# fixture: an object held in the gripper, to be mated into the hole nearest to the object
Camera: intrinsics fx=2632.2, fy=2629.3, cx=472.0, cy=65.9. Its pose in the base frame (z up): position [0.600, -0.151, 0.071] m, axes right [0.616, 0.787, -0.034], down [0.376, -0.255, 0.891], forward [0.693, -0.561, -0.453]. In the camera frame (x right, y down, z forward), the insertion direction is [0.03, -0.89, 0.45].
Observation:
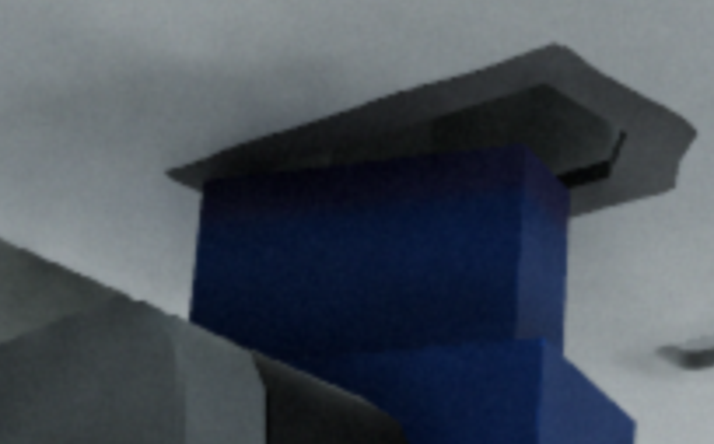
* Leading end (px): (394, 193)
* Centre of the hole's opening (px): (453, 168)
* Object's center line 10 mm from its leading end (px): (379, 389)
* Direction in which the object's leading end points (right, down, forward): [0.06, -0.90, 0.43]
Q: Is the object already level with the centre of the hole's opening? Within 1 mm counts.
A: Yes
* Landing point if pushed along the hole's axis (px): (394, 182)
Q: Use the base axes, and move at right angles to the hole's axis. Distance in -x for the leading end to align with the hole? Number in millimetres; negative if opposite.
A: 0
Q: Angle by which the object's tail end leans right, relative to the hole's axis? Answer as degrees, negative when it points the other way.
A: -1
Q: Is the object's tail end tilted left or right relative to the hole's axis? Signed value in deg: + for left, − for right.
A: 1
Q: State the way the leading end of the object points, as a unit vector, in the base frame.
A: [-0.01, 0.04, -1.00]
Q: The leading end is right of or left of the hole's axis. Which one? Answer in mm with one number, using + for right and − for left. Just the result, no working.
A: -3
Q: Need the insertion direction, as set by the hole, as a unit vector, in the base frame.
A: [0.00, 0.00, -1.00]
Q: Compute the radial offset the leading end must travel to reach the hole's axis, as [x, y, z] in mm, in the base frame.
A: [0.3, 3.4, 0.0]
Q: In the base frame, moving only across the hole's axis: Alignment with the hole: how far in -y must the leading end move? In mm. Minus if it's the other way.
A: -3
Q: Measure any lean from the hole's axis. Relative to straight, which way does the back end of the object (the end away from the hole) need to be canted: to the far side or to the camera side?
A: Camera side
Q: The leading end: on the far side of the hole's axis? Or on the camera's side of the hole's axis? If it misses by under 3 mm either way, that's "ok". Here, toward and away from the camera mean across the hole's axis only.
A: ok
